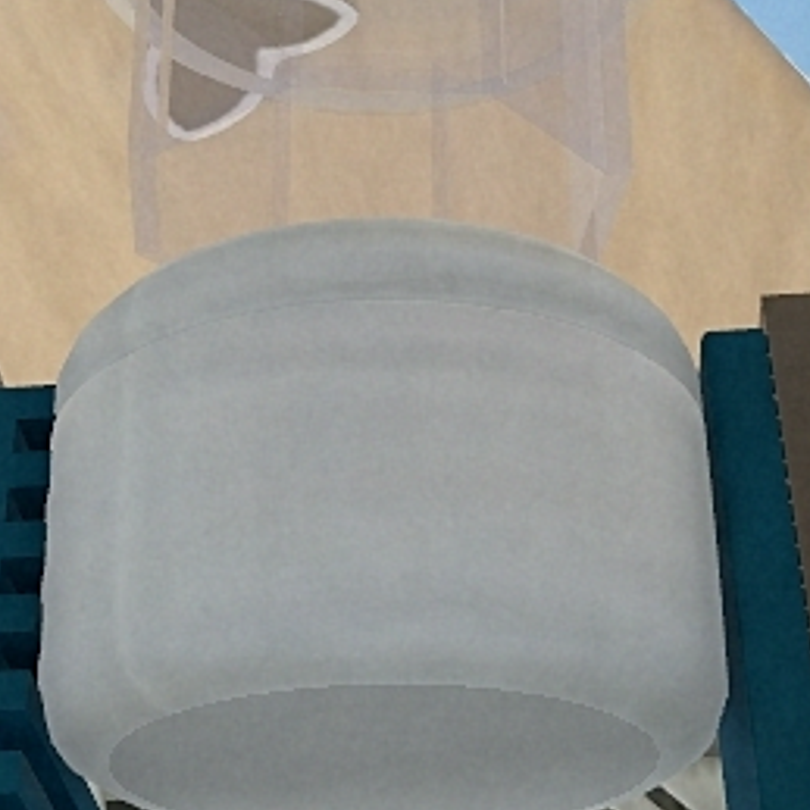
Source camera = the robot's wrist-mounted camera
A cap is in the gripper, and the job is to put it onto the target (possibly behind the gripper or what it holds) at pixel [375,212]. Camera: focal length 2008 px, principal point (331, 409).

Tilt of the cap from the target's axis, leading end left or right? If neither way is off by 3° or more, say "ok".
ok

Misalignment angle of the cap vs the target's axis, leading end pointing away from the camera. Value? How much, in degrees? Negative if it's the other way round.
0.7

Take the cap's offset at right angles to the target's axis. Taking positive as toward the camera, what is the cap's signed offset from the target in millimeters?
-2.0 mm

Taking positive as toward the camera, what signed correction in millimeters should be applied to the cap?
+2.0 mm
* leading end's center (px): (375, 360)
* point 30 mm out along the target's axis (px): (373, 769)
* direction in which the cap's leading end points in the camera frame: [-0.01, -0.90, 0.43]
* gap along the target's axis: 7.8 mm
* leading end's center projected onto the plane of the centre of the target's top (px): (375, 231)
